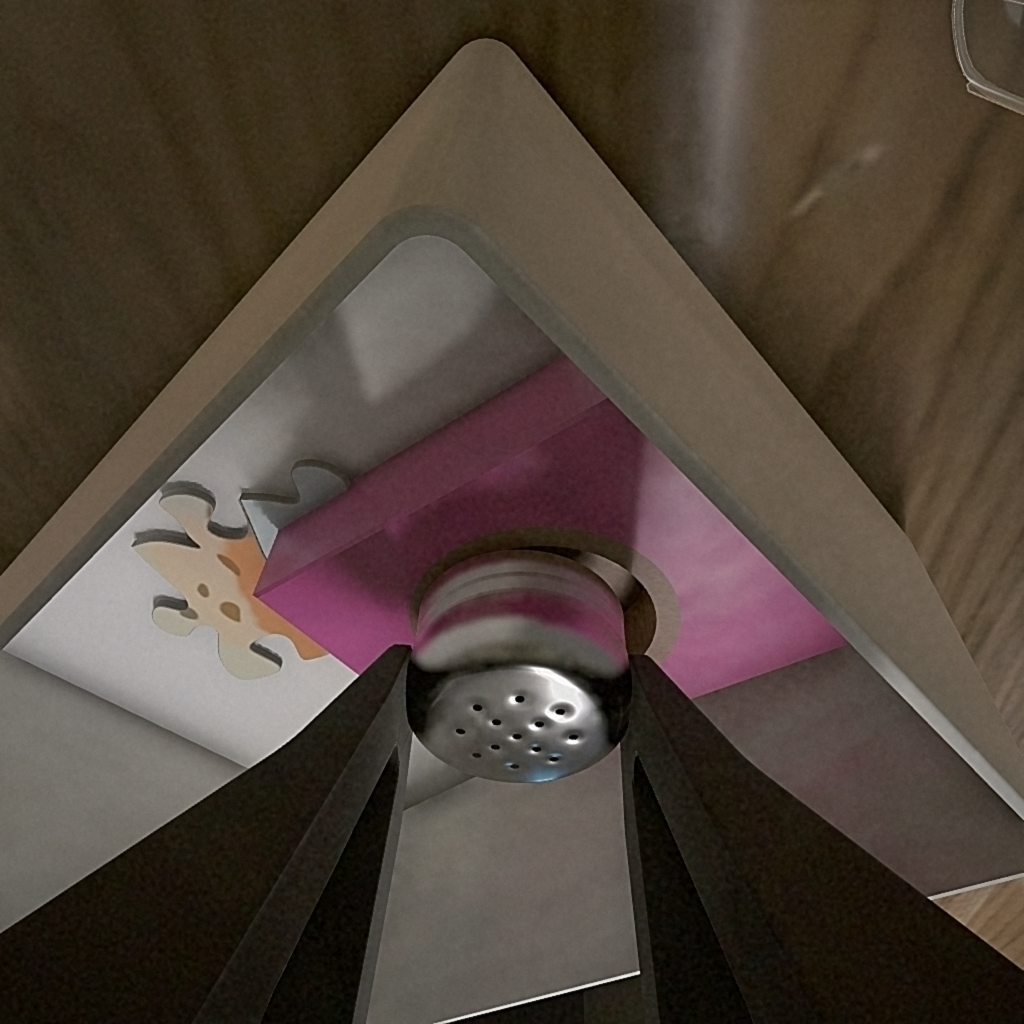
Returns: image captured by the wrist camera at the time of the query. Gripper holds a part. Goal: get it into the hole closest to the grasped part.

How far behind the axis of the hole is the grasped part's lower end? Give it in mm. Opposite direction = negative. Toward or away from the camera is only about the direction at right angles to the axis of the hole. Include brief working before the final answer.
Leading end at (520, 625), hole at (544, 626)
Gap along the axis ≈ 1.5 mm
Pushed straight in, it lands at (521, 618)
Its miss has a component of 7.8 px toward the viewer
Scale that way ≈ 3.98 px/mm
Offset = 7.8 / 3.98 = 2.0 mm
Answer: -2.0
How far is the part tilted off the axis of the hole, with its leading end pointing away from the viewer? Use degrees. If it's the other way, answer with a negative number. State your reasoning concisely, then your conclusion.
Leading end at (520, 625)
20 mm back along its center line: (517, 729)
If it were straight, that would be at (516, 732)
The difference has a component of 3.1 px toward the viewer
At about 3.95 px/mm, that's 3.1 / 3.95 = 0.8 mm
Its rear end leans asin(0.8 / 20) = 2° that way, so its leading end points away from the viewer
Answer: 2
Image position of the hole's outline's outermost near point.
(547, 545)
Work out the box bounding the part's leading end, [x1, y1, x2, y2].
[419, 548, 623, 689]
